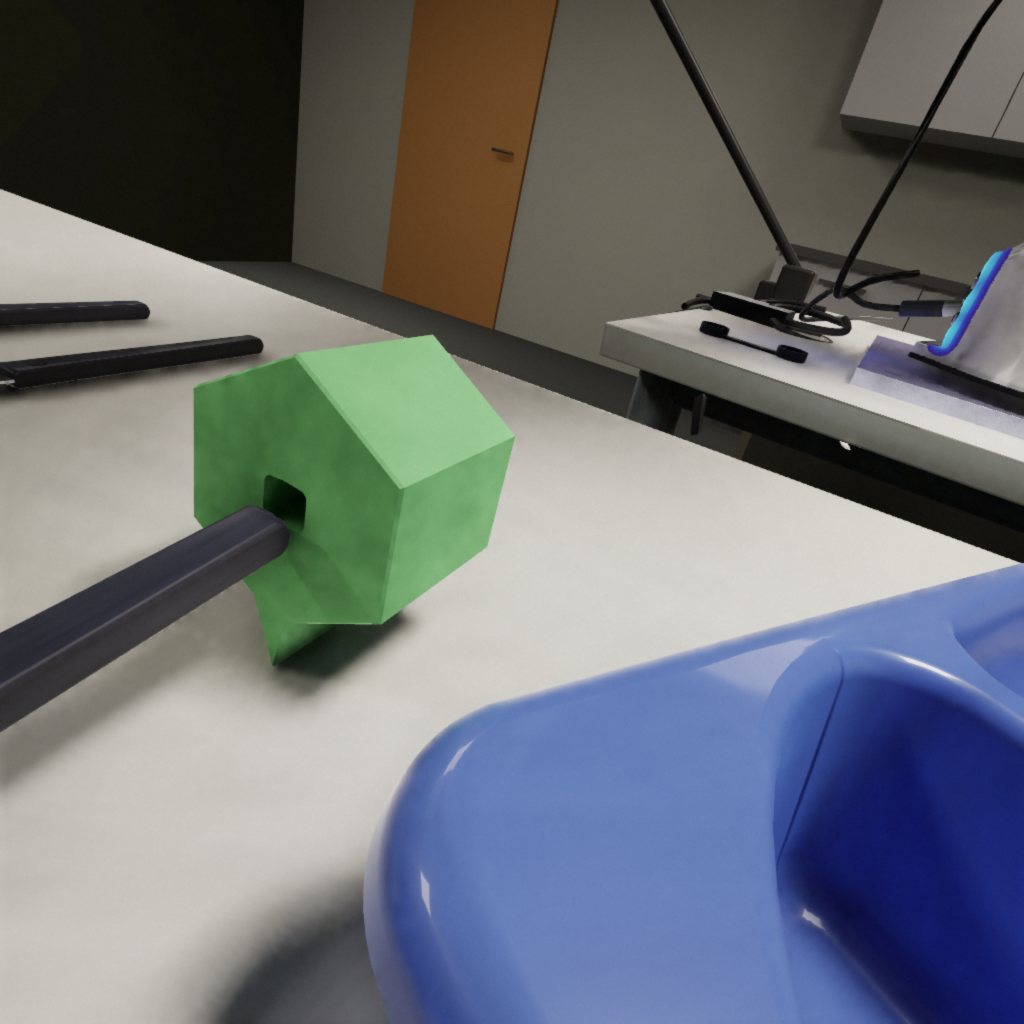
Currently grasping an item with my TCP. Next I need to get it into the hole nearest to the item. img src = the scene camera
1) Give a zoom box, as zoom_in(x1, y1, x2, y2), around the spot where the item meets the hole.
zoom_in(60, 380, 330, 650)
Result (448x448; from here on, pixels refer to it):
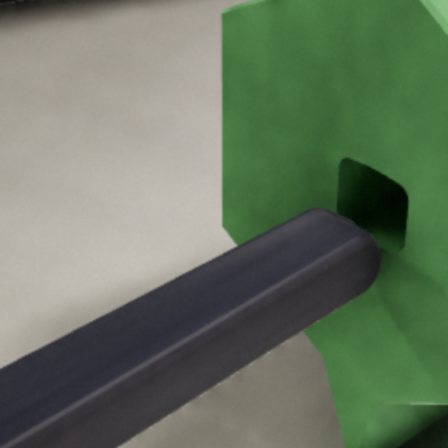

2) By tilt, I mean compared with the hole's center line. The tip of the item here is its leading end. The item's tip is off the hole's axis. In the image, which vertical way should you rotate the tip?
Down

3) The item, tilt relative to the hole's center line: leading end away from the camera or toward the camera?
toward

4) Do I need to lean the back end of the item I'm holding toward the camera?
Yes.

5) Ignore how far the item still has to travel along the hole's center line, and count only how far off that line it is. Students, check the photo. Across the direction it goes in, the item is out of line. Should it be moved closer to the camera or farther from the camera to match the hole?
Closer

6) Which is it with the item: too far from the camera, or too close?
Too far from the camera, 2.2 mm.

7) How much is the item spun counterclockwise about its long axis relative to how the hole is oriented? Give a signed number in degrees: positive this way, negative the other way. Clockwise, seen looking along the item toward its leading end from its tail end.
1

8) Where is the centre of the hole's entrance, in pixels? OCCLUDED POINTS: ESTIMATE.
(371, 206)

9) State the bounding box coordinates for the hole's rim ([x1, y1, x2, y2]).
[336, 158, 408, 253]

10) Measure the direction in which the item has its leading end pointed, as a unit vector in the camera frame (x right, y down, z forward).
[0.49, -0.43, 0.76]

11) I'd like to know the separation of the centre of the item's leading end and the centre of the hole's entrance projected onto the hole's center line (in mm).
1.9 mm

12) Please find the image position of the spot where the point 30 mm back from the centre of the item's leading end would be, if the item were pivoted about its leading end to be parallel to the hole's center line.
(82, 355)

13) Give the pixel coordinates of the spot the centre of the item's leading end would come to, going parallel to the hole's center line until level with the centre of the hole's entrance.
(370, 233)
